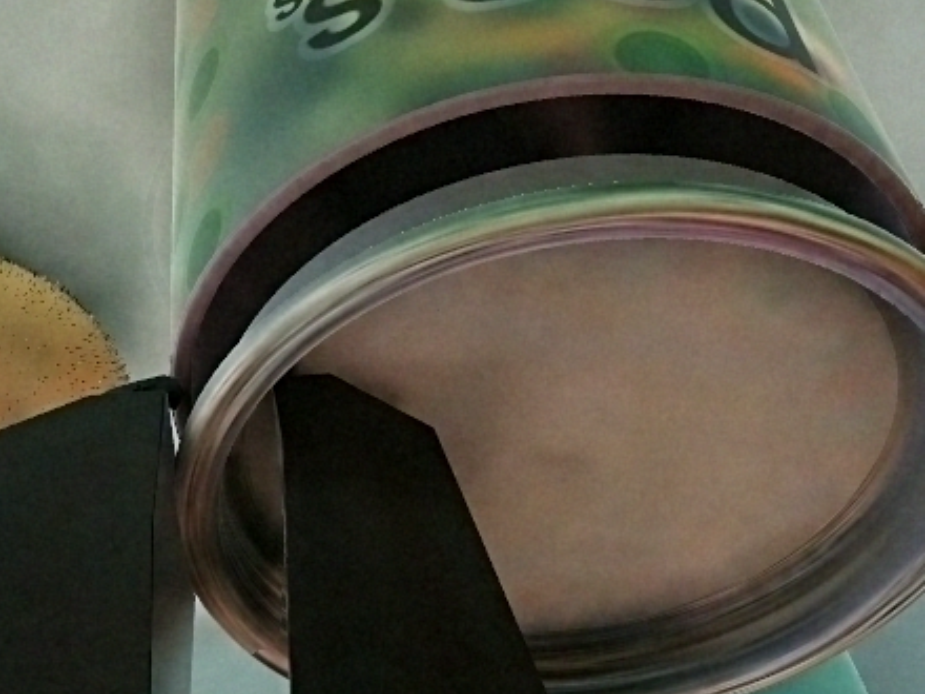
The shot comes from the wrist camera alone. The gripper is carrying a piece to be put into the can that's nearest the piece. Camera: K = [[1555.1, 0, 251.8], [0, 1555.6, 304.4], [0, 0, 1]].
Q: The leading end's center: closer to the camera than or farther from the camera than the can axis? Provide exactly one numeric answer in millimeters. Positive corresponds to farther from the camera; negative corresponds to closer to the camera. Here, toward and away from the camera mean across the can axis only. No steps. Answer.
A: 3.6
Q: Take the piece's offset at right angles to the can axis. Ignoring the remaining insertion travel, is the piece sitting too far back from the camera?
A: Yes.
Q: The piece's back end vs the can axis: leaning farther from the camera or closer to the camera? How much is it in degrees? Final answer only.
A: Closer, 1 degree
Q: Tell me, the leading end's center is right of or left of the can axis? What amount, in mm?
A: Right, 0.3 mm
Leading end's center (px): (564, 429)
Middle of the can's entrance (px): (552, 388)
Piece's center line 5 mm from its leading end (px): (575, 476)
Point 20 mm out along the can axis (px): (596, 590)
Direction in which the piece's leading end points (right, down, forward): [-0.02, -0.69, 0.72]
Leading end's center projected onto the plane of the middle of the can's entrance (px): (561, 414)
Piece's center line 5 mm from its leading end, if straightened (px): (575, 476)
